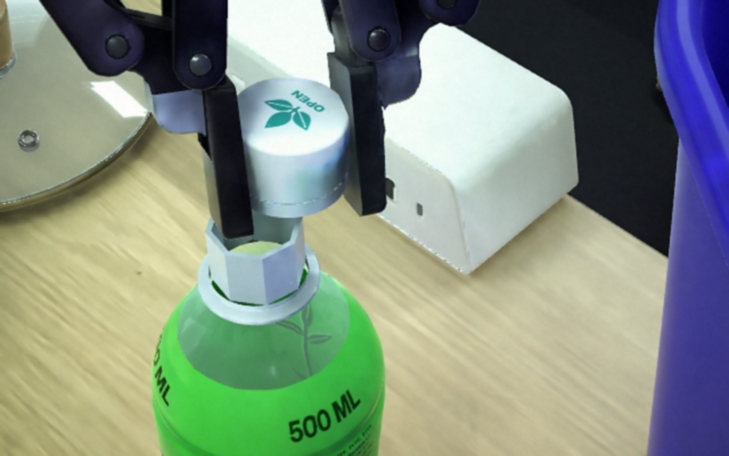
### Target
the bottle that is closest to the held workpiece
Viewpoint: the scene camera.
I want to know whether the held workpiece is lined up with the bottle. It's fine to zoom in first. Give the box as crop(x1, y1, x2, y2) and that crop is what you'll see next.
crop(120, 30, 420, 330)
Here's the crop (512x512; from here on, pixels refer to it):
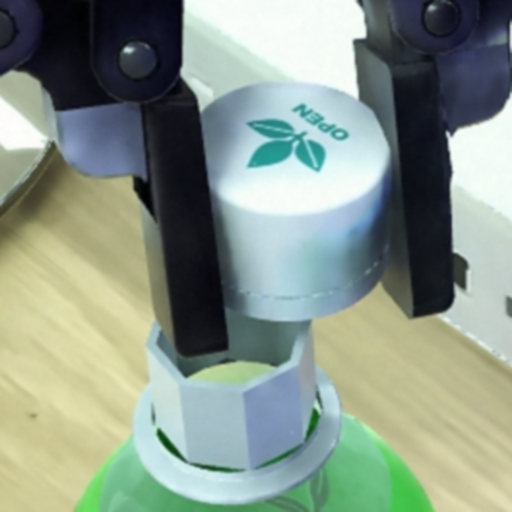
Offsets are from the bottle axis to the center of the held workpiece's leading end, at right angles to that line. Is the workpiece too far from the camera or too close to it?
Too far from the camera, by 8.5 mm.
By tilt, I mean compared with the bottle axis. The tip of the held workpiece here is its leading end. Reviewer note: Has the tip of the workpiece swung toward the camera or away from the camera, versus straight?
The tip has swung 2° toward the camera.
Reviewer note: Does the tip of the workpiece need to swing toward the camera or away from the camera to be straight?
The tip needs to swing 2° away from the camera.
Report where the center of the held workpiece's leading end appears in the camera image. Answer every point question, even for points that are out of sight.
(288, 252)
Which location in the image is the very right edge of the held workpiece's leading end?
(389, 248)
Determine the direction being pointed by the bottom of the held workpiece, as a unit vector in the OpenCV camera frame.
[-0.04, 0.72, 0.70]
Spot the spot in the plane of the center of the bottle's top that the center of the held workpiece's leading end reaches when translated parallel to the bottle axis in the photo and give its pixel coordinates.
(290, 285)
